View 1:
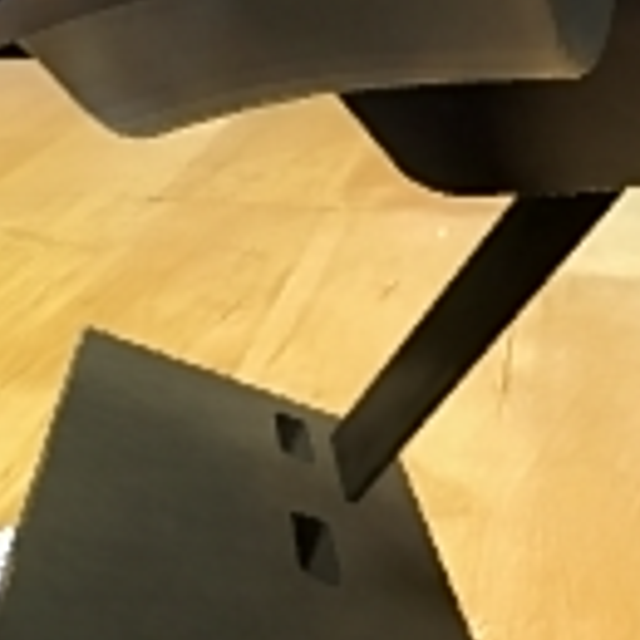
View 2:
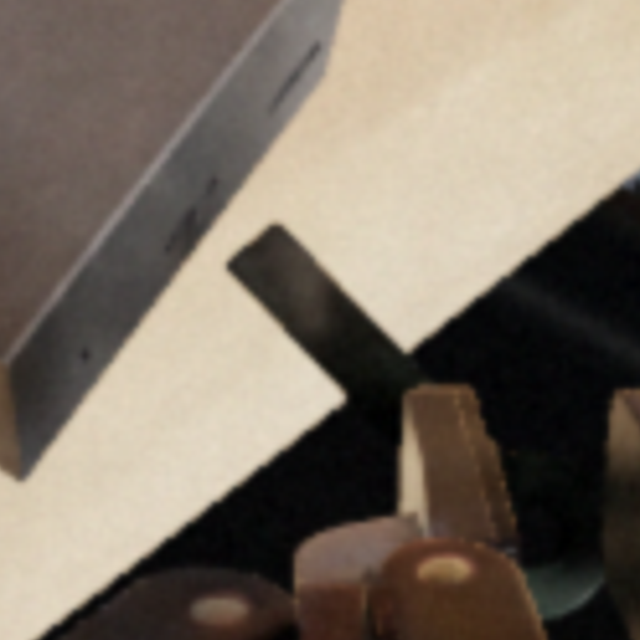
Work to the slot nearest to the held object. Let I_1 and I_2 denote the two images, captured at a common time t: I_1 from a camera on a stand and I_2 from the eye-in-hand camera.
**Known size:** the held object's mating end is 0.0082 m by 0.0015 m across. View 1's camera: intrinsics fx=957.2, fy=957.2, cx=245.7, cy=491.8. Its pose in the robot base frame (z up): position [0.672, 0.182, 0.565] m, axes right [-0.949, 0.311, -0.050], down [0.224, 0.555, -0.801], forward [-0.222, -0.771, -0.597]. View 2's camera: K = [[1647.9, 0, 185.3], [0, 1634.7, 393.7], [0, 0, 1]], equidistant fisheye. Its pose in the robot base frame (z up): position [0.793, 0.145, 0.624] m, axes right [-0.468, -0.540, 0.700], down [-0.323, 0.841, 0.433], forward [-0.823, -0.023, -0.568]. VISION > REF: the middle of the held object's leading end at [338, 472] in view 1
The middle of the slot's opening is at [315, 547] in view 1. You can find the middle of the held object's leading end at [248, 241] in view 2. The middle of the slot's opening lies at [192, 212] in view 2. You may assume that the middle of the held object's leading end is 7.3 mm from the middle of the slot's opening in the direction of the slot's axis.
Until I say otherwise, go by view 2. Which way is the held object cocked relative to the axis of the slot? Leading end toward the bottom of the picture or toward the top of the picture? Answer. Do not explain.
Up

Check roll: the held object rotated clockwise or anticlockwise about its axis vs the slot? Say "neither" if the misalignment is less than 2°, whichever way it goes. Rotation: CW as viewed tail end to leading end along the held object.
Anticlockwise

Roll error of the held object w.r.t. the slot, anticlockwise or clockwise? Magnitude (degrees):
Anticlockwise, 12°
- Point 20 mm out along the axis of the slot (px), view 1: [422, 339]
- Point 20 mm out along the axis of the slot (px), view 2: [345, 305]
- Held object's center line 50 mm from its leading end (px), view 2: [565, 570]
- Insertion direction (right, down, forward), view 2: [-0.83, -0.53, 0.15]
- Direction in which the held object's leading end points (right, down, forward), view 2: [-0.68, -0.72, 0.11]
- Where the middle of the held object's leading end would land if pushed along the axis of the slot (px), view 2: [193, 207]
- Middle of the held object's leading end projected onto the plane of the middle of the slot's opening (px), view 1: [303, 542]

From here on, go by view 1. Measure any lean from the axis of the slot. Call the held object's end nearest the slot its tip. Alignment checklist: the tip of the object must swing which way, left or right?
right

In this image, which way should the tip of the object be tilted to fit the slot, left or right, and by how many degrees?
Right, 10 degrees
